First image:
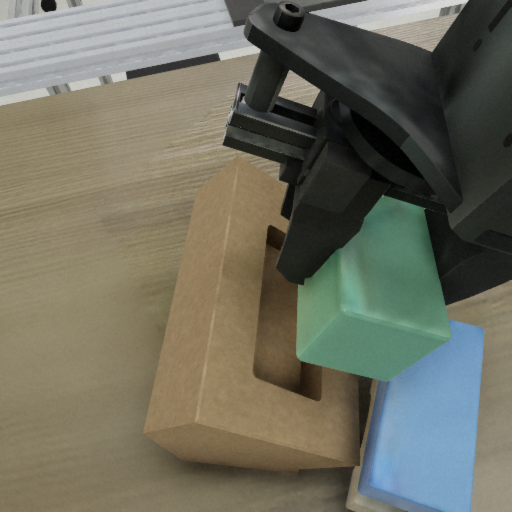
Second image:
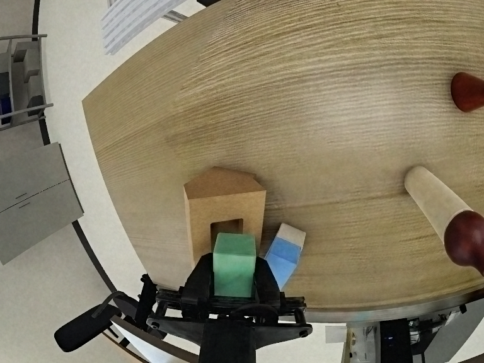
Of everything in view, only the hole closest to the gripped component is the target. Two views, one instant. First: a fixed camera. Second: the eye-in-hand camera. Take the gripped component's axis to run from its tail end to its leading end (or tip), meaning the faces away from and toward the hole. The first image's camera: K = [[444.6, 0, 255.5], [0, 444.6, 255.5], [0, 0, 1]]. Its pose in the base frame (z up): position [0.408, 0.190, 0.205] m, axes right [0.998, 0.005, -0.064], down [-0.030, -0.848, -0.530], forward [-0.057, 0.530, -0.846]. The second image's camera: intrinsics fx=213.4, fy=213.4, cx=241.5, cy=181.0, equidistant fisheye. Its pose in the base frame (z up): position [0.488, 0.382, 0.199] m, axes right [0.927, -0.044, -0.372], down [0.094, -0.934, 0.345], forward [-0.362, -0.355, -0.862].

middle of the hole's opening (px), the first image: (293, 308)
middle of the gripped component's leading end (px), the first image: (339, 288)
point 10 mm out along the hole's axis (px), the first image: (313, 299)
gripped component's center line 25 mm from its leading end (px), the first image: (378, 242)
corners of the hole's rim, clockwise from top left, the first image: (267, 222), (323, 255), (321, 402), (251, 378)
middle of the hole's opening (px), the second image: (226, 247)
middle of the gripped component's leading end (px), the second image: (234, 262)
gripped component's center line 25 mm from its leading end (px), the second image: (233, 281)
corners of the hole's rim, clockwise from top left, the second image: (210, 223), (243, 217), (240, 266), (212, 272)
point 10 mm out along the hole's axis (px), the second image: (230, 253)
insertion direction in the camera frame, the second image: [-0.36, -0.36, 0.86]
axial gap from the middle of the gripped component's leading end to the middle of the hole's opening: 21.6 mm
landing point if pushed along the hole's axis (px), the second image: (227, 247)
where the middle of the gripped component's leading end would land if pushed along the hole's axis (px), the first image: (293, 307)
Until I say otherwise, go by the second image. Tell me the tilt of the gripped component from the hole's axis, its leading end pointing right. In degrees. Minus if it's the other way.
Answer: 18.6
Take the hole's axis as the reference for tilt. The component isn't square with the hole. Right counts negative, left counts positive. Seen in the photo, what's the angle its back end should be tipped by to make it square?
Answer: -18.6°
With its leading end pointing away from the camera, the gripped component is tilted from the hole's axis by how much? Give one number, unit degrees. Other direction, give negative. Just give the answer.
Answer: 13.7
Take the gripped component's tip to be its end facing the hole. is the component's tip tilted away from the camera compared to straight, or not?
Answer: yes
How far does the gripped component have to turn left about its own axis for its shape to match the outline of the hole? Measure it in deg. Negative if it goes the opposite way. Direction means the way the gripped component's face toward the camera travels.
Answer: 1.8
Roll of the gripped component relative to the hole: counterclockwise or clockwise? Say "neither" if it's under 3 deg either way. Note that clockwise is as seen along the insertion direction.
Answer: neither
